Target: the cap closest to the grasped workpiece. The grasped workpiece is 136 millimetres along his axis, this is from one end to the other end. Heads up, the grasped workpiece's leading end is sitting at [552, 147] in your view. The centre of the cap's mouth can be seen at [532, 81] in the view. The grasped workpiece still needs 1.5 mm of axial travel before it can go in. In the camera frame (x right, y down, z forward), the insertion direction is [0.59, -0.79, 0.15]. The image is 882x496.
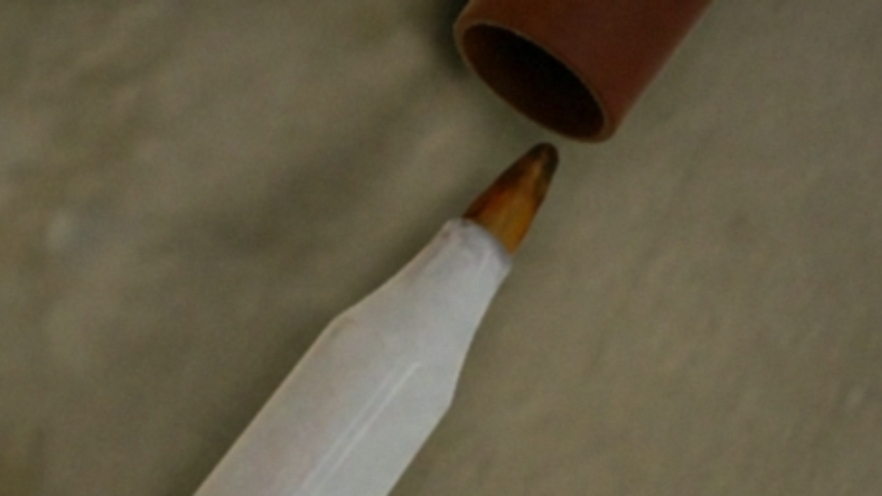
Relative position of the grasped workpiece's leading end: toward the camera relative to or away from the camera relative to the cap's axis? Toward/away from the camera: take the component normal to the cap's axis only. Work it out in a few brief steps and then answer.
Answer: Leading end at [552, 147], cap at [532, 81]
Gap along the axis ≈ 1.5 mm
Pushed straight in, it lands at [567, 126]
Its miss has a component of 15.1 px away from the camera
Scale that way ≈ 6.65 px/mm
Offset = 15.1 / 6.65 = 2.3 mm
Answer: away
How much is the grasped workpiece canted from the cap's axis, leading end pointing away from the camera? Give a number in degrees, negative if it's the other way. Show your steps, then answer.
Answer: Leading end at [552, 147]
20 mm back along its center line: [346, 422]
If it were straight, that would be at [344, 428]
The difference has a component of 5.0 px toward the camera
At about 2.87 px/mm, that's 5.0 / 2.87 = 1.7 mm
Its back end leans asin(1.7 / 20) = 5° that way, so its leading end points away from the camera
Answer: 5
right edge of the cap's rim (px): [600, 132]
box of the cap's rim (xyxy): [463, 23, 603, 136]
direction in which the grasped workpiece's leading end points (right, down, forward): [0.59, -0.78, 0.23]
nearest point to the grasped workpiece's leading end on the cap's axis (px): [516, 103]
